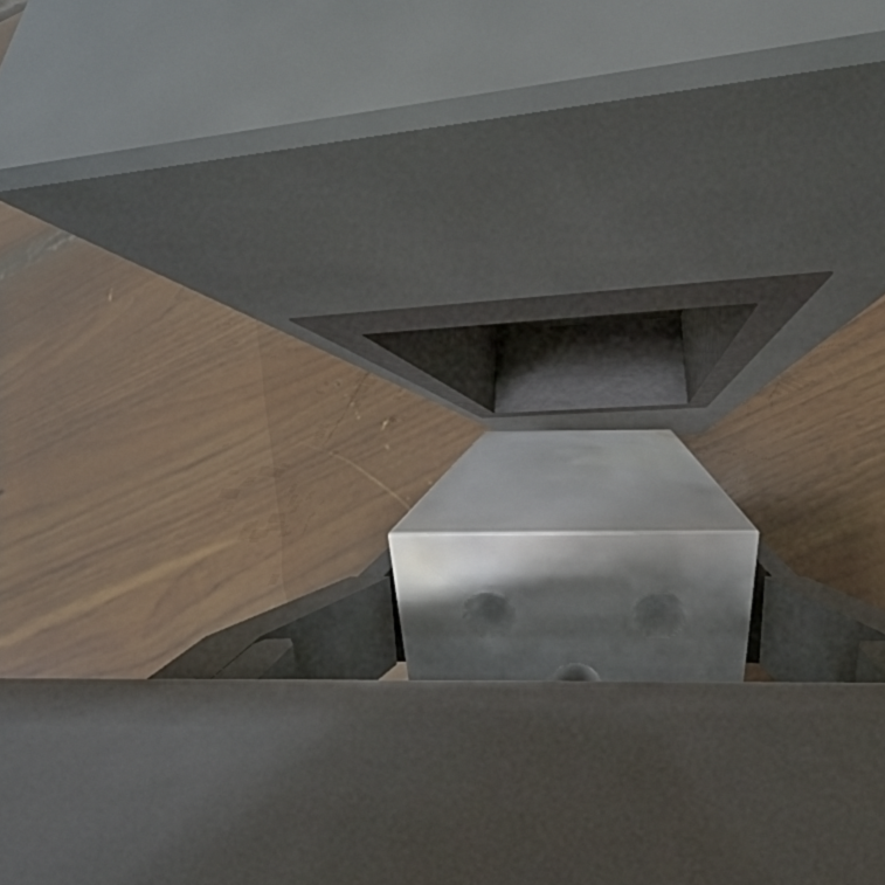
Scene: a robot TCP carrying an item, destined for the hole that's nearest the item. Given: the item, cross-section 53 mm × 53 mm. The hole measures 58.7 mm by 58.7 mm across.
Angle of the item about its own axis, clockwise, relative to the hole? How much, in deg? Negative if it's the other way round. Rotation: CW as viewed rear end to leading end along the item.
6.2
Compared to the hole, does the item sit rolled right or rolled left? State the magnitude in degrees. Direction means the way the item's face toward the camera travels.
right, 6.2 degrees
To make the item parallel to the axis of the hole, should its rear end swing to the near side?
yes
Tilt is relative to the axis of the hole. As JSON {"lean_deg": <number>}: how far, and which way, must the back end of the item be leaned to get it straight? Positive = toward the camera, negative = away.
{"lean_deg": 25.4}
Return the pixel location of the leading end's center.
(576, 464)
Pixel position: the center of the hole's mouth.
(574, 379)
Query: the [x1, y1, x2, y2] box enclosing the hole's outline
[360, 302, 759, 413]
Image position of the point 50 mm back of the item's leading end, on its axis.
(578, 658)
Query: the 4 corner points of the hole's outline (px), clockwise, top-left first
(360, 334), (759, 302), (688, 403), (494, 413)
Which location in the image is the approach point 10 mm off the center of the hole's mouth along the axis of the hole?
(575, 423)
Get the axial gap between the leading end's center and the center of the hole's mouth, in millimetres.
19 mm
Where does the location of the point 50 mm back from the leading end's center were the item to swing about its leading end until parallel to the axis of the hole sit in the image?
(581, 741)
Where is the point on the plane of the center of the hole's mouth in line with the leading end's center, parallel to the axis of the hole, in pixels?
(574, 379)
